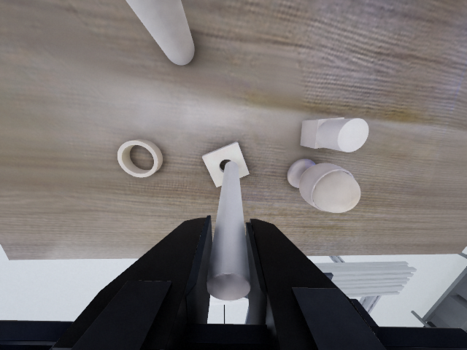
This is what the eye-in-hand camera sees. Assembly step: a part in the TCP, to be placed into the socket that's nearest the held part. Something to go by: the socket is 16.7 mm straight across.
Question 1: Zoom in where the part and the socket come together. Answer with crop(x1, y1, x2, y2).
crop(190, 110, 290, 210)
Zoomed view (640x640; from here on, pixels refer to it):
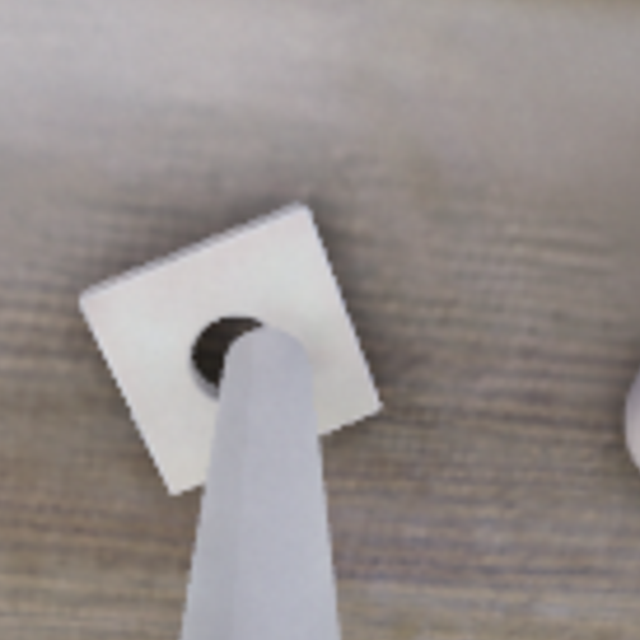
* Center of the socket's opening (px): [236, 360]
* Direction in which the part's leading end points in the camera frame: [0.01, -0.39, 0.92]
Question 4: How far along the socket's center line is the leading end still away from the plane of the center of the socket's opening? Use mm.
Hard to tell from this far: about 13 to 31 mm. A closer look would help.
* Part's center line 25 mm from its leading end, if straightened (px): [283, 416]
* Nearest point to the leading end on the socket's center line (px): [242, 387]
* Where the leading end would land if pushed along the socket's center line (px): [259, 343]
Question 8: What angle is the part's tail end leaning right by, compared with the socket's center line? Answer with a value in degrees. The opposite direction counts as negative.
-7
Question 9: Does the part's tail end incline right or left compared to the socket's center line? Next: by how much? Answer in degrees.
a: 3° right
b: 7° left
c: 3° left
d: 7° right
b
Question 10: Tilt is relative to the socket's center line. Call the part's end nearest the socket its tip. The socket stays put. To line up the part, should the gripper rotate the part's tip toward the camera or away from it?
Rotate the tip 2° away from the camera.
